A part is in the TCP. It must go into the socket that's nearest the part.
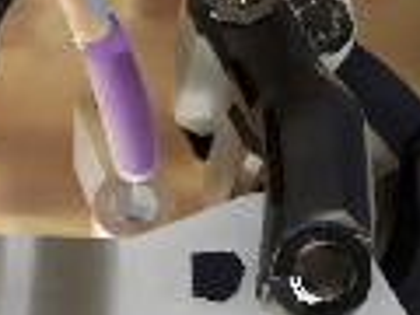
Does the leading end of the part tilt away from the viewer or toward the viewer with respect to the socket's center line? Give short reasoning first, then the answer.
Leading end at [135, 162]
50 mm back along its center line: [116, 63]
If it were straight, that would be at [147, 57]
The difference has a component of 7.9 px toward the viewer
At about 3.51 px/mm, that's 7.9 / 3.51 = 2.3 mm
Its rear end leans asin(2.3 / 50) = 3° that way, so its leading end points away from the viewer
Answer: away
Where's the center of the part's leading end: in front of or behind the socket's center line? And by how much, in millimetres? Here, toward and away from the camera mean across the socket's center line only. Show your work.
Leading end at [135, 162], socket at [133, 204]
Gap along the axis ≈ 21.5 mm
Pushed straight in, it lands at [131, 196]
Its miss has a component of 7.4 px away from the viewer
Scale that way ≈ 2.94 px/mm
Offset = 7.4 / 2.94 = 2.5 mm
Answer: 2.5 mm behind
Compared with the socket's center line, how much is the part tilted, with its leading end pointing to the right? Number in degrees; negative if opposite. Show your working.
Leading end at [135, 162]
50 mm back along its center line: [116, 63]
If it were straight, that would be at [147, 57]
The difference has a component of 30.2 px to the left
At about 4.41 px/mm, that's 30.2 / 4.41 = 6.8 mm
Its rear end leans asin(6.8 / 50) = 8° that way, so its leading end points to the right
Answer: 8
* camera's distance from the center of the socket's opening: 24.4 cm
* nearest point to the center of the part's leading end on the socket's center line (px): [138, 170]
